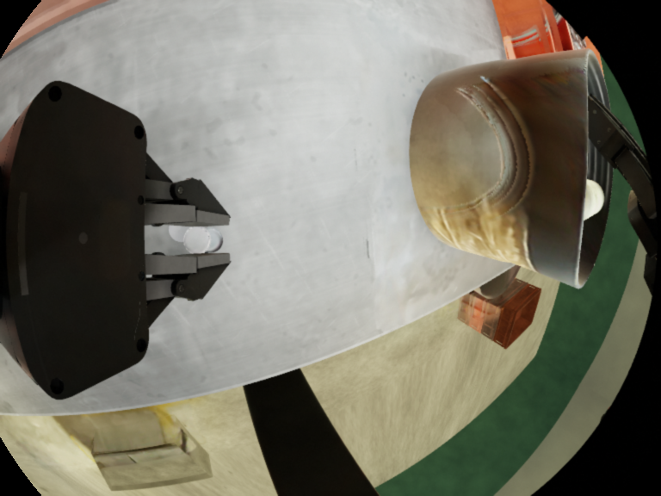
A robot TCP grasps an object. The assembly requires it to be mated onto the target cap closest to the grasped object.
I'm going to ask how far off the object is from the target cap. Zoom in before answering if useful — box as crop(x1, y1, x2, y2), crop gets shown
crop(160, 190, 260, 290)
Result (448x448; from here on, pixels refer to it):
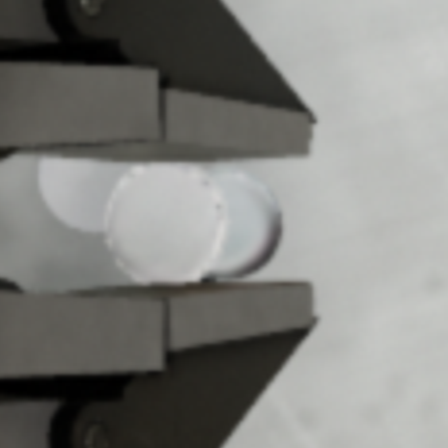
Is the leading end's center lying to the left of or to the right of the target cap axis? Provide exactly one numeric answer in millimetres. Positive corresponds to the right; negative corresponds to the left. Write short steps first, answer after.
Leading end at x=168, y=223, target cap at x=226, y=226
Gap along the axis ≈ 18.0 mm
Pushed straight on, it lands at x=174, y=196
Its miss has a component of 47.0 px to the left
Scale that way ≈ 5.87 px/mm
Offset = 47.0 / 5.87 = 8.0 mm
So: -8.0
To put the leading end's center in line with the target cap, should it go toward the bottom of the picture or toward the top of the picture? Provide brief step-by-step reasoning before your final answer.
Leading end at x=168, y=223, target cap at x=226, y=226
Gap along the axis ≈ 18.0 mm
Pushed straight on, it lands at x=174, y=196
Its miss has a component of 37.1 px toward the top of the picture
Scale that way ≈ 5.92 px/mm
Offset = 37.1 / 5.92 = 6.3 mm
So: Down
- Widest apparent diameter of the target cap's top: 114 px
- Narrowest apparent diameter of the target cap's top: 112 px
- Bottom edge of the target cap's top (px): x=233, y=282
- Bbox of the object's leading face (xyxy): [108, 158, 229, 288]
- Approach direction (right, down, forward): [-0.42, -0.28, 0.87]
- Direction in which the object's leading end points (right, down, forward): [-0.28, -0.07, 0.96]
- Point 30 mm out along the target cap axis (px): x=224, y=280
